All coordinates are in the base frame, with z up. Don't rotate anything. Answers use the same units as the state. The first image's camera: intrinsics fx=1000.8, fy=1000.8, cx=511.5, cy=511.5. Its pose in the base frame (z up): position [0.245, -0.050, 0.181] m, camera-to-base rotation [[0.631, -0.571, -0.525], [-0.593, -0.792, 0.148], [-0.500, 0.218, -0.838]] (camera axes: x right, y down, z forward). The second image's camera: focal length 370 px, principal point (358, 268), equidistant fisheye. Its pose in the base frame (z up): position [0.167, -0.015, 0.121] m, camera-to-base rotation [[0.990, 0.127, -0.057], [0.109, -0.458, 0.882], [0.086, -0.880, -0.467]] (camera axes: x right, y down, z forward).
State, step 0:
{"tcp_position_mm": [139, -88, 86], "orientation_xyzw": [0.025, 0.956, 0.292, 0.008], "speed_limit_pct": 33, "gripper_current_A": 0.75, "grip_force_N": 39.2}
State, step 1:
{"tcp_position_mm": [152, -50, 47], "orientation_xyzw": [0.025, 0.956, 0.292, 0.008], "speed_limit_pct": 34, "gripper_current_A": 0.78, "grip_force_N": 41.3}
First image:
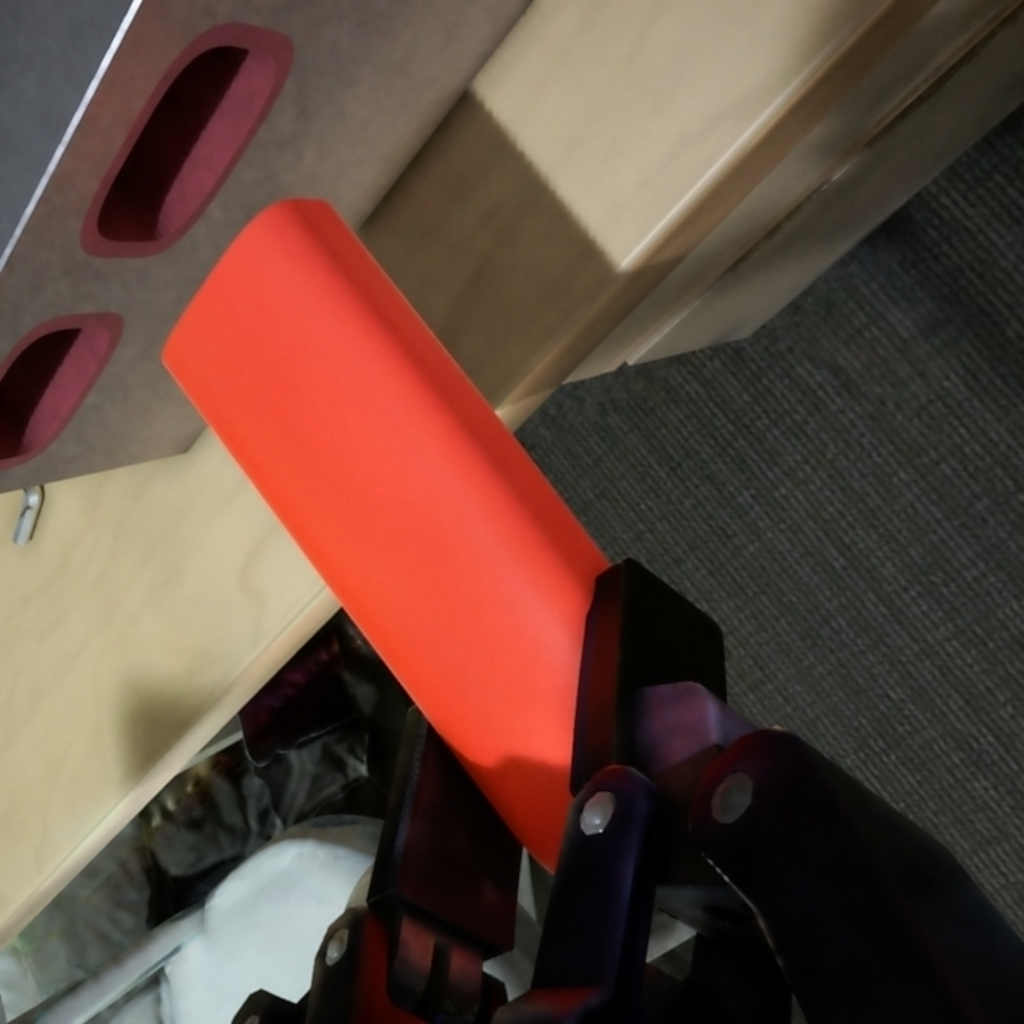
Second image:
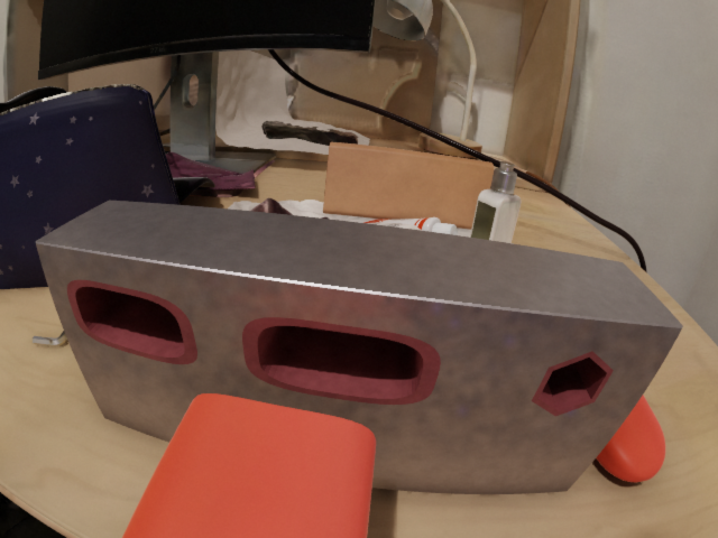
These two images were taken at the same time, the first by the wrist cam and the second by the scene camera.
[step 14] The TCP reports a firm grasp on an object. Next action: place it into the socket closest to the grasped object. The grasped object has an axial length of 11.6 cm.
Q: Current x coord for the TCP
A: 152 mm
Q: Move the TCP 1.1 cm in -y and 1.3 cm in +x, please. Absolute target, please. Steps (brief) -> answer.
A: Now at [152, -50, 47]
Move by [13, -11, 0]
x: 152 + 13 = 165
y: -50 - 11 = -61
z: 47 + 0 = 47
Answer: [165, -61, 47]
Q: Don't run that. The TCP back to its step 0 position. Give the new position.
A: [139, -88, 86]
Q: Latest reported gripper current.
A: 0.78 A
